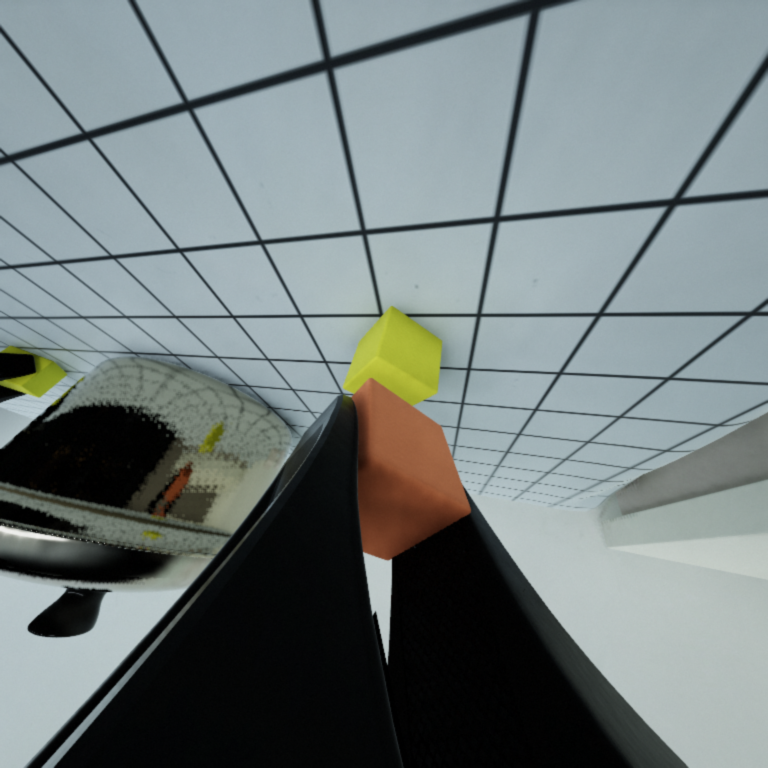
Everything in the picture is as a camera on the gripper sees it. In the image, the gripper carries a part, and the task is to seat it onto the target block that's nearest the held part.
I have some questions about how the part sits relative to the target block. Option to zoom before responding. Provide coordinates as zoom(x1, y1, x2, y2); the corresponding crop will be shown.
zoom(190, 260, 520, 590)
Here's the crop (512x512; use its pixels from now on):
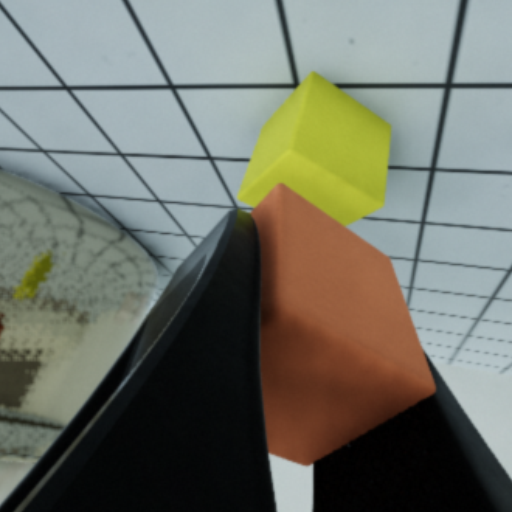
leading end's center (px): (291, 264)
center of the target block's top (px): (305, 203)
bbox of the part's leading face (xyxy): [192, 178, 391, 329]
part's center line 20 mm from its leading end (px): (294, 335)
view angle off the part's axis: 43.0°
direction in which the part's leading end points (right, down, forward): [-0.04, -0.53, 0.85]
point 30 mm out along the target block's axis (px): (283, 297)
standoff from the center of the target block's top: 26.1 mm
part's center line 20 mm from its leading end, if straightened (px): (271, 351)
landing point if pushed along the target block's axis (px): (311, 179)
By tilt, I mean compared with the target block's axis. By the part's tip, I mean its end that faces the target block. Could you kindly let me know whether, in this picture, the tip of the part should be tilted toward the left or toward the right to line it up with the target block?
The tip should be tilted toward the right.
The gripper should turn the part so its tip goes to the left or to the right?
So the tip goes to the right.
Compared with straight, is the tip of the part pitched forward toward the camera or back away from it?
The tip is pitched back away from the camera.
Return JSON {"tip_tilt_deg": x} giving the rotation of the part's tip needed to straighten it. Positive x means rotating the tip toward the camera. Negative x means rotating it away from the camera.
{"tip_tilt_deg": 25.1}
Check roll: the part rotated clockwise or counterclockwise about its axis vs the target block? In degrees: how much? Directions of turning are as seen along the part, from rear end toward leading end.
5.3° clockwise
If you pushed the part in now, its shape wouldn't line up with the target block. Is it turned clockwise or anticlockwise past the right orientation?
It's turned clockwise past it.
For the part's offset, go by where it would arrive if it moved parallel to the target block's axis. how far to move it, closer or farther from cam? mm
farther, 13.1 mm
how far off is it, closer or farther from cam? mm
closer, 13.1 mm
